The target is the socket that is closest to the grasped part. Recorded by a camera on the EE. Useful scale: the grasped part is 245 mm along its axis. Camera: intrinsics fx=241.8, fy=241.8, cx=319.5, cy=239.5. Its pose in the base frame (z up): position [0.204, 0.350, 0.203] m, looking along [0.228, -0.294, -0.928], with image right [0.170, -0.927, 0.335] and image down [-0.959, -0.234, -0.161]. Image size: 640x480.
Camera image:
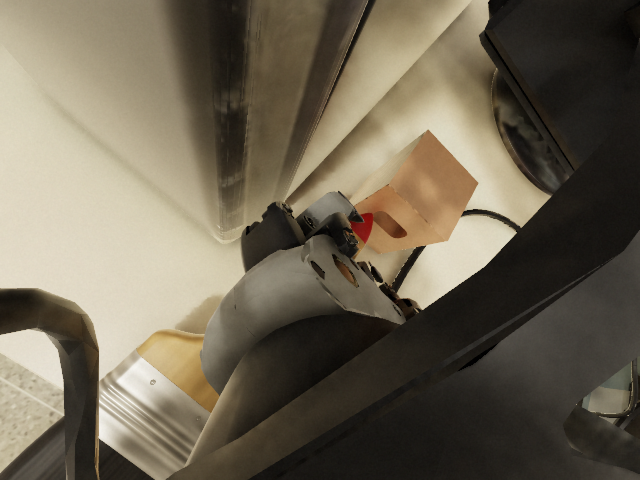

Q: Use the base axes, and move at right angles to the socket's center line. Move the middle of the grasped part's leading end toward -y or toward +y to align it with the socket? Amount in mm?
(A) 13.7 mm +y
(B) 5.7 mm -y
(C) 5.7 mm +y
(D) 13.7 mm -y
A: D
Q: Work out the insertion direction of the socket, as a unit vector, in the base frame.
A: [0.89, -0.46, 0.00]
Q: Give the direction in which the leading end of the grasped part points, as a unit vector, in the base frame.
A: [0.85, -0.53, 0.02]
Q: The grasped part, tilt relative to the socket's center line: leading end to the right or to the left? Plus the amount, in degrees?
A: 4.7° right
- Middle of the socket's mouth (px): x=388, y=225
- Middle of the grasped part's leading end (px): x=371, y=214
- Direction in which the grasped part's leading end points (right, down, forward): [0.64, -0.69, 0.33]
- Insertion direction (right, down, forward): [0.58, -0.74, 0.34]
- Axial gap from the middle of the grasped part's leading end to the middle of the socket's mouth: 0.9 mm
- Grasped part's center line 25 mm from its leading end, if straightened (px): x=354, y=237
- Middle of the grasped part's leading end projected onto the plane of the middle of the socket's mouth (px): x=372, y=213
